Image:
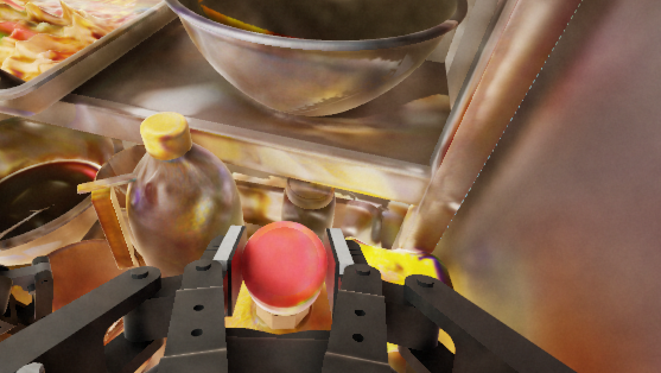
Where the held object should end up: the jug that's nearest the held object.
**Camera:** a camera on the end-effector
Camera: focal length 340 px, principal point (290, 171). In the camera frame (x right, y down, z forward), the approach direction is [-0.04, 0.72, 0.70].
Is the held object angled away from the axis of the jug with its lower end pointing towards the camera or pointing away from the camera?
Away
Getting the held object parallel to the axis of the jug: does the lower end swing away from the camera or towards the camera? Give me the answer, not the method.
Towards
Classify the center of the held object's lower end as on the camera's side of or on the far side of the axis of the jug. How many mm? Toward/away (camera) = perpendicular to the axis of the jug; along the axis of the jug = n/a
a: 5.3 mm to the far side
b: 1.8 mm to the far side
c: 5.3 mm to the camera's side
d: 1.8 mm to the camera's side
c
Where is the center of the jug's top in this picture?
(283, 288)
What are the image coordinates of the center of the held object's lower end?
(284, 273)
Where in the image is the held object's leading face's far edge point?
(286, 236)
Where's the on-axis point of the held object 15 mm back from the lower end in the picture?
(284, 264)
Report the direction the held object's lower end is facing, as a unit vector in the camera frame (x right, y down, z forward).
[-0.02, 0.51, 0.86]
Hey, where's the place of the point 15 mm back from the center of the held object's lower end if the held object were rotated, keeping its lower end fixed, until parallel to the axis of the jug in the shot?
(285, 256)
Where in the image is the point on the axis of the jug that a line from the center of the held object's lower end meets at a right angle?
(284, 263)
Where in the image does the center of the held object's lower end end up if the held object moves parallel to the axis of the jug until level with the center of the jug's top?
(283, 298)
